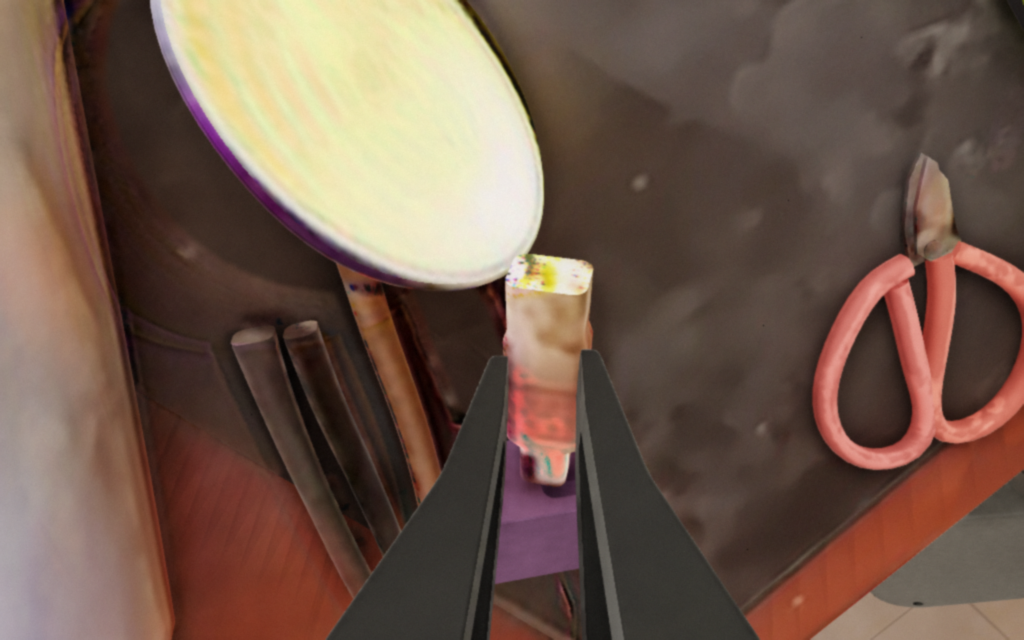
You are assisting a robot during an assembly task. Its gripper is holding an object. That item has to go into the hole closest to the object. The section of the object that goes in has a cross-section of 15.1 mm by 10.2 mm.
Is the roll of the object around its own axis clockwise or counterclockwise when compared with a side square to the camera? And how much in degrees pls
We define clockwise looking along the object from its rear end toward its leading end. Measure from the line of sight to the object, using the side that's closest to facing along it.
11 degrees clockwise

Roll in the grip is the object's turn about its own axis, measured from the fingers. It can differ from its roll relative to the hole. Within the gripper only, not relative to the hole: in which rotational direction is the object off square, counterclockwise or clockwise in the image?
Clockwise

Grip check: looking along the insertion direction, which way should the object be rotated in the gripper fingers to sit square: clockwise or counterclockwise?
Counterclockwise

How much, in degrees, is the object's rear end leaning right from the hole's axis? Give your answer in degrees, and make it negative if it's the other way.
0

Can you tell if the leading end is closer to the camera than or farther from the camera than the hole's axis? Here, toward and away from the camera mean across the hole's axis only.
closer

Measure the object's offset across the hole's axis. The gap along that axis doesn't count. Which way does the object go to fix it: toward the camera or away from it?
Away from the camera, 4 mm.

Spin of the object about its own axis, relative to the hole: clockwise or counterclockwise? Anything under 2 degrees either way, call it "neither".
clockwise

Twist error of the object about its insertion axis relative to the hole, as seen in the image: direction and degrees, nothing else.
clockwise 24°
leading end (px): (545, 467)
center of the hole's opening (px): (574, 471)
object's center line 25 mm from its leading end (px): (546, 396)
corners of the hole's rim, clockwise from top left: (533, 456), (602, 445), (617, 487), (544, 500)
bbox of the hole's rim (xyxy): [533, 445, 617, 500]
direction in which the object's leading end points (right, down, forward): [0.03, 0.75, 0.66]
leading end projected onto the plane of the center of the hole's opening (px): (545, 485)
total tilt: 0 degrees
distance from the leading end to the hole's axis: 8 mm
